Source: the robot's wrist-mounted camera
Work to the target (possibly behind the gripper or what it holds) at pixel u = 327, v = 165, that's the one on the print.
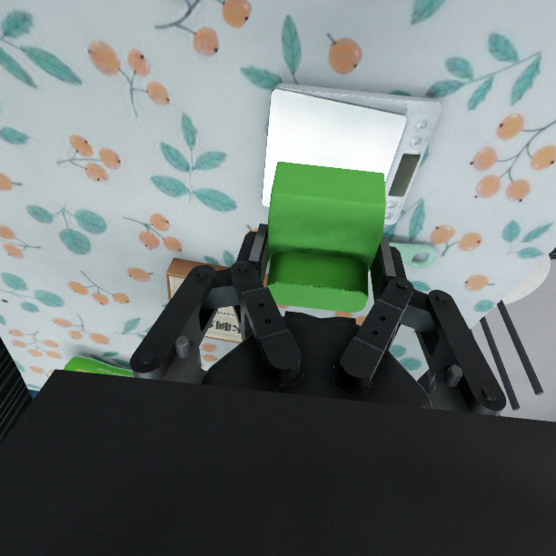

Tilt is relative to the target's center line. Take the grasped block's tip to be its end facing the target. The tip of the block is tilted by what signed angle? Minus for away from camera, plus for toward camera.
+12°
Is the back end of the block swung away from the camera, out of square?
Yes
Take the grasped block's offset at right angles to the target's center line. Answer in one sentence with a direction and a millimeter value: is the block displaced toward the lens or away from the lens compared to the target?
It is displaced 4.7 mm toward the lens.
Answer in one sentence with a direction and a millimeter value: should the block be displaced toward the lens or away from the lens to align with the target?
It should be displaced 4.7 mm away from the lens.
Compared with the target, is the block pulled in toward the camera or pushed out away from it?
Pulled in
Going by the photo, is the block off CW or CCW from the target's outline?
It's off 4° CCW.
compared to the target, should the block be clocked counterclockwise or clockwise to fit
clockwise
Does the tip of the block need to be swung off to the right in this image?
No.
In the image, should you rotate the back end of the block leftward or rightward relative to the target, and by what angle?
Rightward, 2°
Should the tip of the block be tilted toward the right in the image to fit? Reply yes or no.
no
